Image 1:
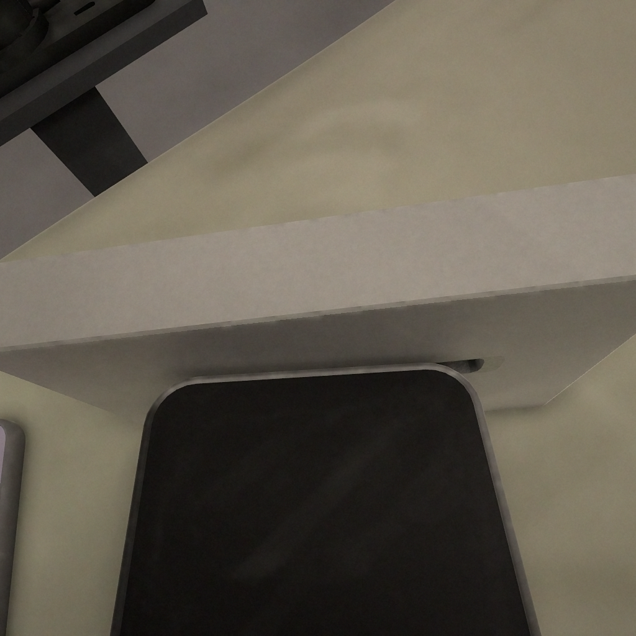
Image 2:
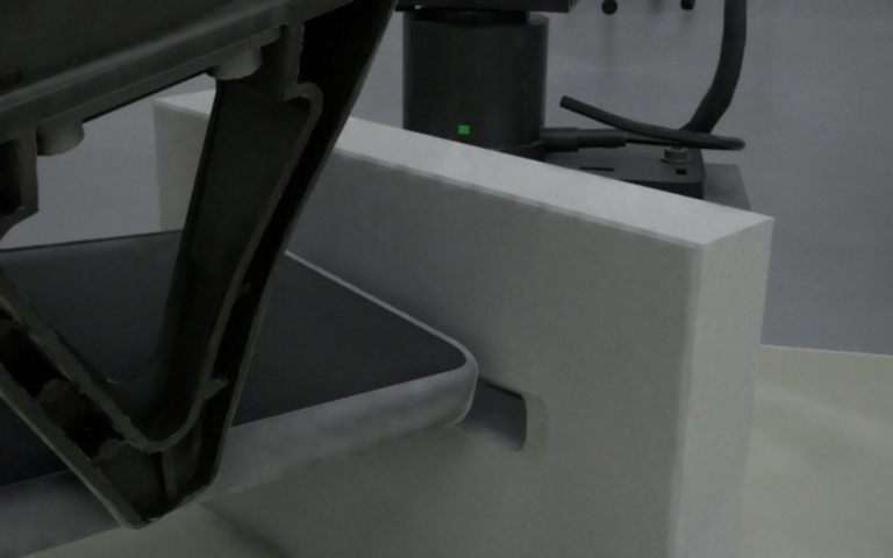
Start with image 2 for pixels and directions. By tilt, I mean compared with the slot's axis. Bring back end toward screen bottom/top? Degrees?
Toward screen bottom, 6°

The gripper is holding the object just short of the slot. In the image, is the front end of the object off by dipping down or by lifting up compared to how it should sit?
down

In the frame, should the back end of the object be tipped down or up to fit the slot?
down

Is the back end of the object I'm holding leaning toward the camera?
Yes.

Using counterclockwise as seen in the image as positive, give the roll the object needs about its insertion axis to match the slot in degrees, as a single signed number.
7

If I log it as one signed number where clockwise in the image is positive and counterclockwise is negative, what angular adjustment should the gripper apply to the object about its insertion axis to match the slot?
-7°

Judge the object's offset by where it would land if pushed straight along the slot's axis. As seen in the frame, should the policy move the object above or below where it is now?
Below
